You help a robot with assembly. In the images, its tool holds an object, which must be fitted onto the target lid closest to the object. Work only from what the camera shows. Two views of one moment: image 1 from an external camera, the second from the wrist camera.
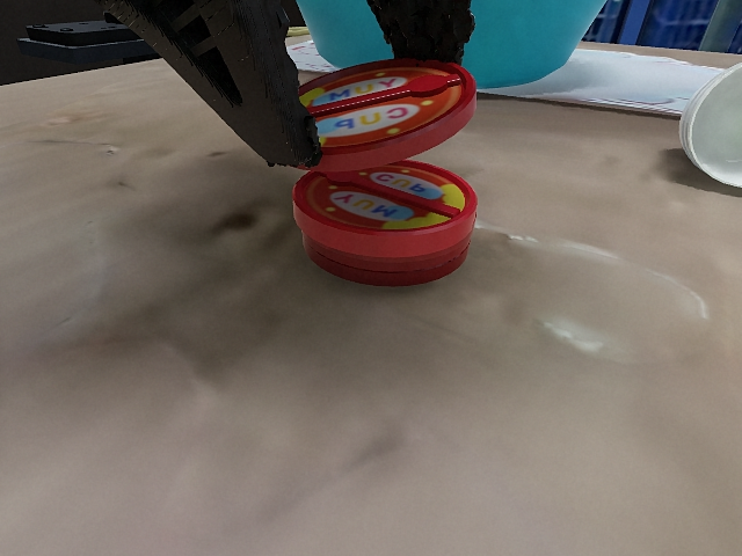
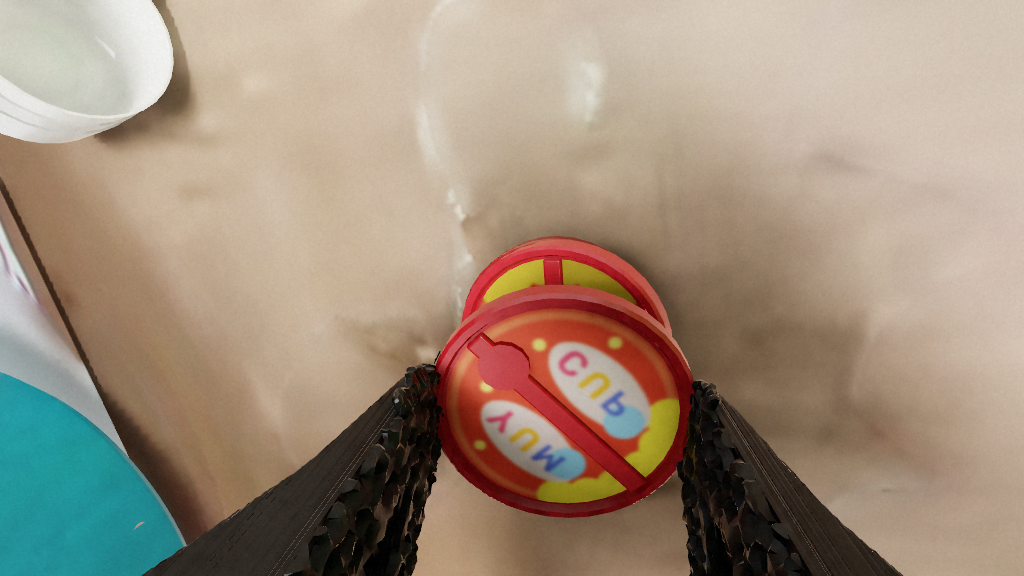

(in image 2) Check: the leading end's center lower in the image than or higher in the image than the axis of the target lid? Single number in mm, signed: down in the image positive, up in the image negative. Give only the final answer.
1.1

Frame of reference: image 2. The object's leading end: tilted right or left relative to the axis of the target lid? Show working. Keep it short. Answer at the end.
Leading end at (560, 404)
10 mm back along its center line: (558, 437)
If it were straight, that would be at (544, 431)
The difference has a component of 13.9 px right
At about 5.58 px/mm, that's 13.9 / 5.58 = 2.5 mm
Its rear end leans asin(2.5 / 10) = 14° that way, so its leading end points left
So: left

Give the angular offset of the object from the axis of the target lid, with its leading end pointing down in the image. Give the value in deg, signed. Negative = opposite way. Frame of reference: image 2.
-4

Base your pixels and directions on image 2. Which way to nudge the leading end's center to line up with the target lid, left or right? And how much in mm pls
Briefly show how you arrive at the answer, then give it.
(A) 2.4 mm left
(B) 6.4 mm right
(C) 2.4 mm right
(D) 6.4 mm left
Leading end at (560, 404), target lid at (557, 352)
Gap along the axis ≈ 20.1 mm
Pushed straight on, it lands at (584, 360)
Its miss has a component of 27.8 px right
Scale that way ≈ 4.32 px/mm
Offset = 27.8 / 4.32 = 6.4 mm
So: D
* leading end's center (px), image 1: (368, 115)
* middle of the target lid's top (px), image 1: (385, 188)
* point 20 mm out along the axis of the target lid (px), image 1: (389, 112)
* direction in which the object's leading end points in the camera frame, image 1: [0.19, 0.71, 0.67]
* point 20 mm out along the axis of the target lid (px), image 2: (529, 392)
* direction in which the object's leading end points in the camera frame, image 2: [0.11, -0.39, 0.92]
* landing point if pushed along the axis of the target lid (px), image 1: (366, 194)

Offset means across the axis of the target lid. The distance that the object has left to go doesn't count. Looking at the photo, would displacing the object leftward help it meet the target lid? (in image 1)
No
